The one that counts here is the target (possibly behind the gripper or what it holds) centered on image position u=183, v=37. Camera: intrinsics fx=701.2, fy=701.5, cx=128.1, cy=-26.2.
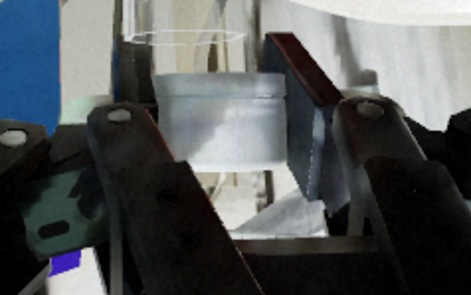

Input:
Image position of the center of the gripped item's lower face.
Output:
[213, 76]
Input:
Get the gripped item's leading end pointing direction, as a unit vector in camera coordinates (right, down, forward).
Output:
[-0.01, -0.98, 0.20]
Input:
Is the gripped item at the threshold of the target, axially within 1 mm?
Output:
No
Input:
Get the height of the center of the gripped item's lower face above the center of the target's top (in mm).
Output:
7.7 mm
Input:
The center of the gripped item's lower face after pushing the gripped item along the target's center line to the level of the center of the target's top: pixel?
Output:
[211, 41]
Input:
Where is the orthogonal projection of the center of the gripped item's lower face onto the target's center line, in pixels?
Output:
[184, 74]
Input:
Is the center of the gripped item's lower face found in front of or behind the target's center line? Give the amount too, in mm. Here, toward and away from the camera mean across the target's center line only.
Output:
Can't tell exactly from this view: somewhere between 3.0 mm in front and 12.0 mm behind. A closer look or another angle would help.
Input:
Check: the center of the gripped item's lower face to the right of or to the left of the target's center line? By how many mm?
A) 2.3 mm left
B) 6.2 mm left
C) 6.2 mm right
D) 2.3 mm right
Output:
C
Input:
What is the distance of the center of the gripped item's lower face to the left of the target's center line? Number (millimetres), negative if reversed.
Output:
-6.2
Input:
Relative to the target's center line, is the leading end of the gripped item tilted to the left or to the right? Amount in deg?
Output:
Right, 1 degree
